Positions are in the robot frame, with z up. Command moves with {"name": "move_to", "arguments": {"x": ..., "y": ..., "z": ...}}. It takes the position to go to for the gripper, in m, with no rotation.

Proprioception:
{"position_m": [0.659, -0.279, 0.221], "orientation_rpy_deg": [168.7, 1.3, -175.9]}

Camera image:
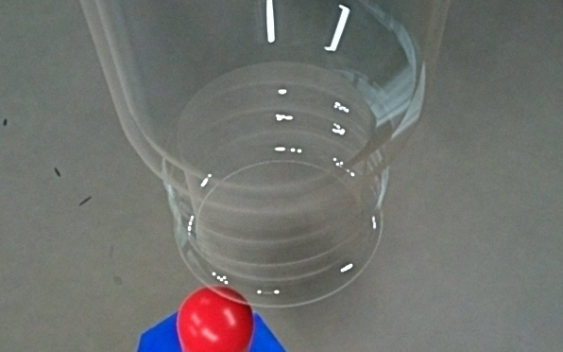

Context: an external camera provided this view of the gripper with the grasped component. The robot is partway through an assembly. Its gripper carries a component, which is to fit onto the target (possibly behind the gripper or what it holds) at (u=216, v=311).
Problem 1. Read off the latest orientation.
[168.7, 1.3, -175.9]
